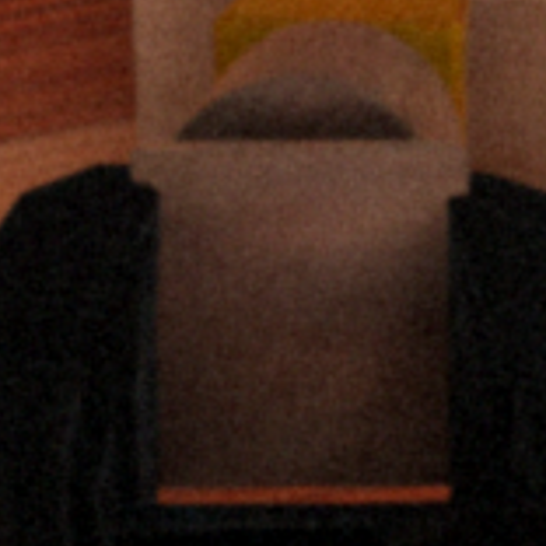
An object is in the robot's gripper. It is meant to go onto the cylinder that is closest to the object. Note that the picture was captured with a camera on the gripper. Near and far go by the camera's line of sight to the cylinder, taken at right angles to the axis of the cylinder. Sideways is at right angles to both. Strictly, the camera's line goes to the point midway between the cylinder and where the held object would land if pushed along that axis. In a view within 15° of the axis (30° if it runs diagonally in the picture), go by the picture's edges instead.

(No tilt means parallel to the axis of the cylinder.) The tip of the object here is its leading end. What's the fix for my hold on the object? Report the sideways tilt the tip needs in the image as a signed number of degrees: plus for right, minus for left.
4°

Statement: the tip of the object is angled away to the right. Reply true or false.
false

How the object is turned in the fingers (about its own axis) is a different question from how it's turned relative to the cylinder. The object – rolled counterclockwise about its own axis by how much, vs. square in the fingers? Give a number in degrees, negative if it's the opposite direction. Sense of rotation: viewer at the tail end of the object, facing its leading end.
0

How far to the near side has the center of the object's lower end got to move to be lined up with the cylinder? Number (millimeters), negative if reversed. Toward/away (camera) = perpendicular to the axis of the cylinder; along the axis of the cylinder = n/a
4.7

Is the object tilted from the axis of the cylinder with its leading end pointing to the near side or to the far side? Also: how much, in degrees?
Far side, 14 degrees

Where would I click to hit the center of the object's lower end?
(298, 296)

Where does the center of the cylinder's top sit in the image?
(297, 224)

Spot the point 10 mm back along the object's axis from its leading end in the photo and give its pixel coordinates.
(300, 312)

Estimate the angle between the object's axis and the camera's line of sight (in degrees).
8 degrees

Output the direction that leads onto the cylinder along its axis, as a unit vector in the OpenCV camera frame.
[0.16, -0.29, 0.94]

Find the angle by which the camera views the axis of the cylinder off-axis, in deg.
19 degrees

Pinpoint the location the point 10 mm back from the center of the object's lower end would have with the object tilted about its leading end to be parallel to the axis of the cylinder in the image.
(283, 334)

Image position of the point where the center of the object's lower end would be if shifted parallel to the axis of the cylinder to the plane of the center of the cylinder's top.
(306, 277)

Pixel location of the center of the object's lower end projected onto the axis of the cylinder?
(290, 242)
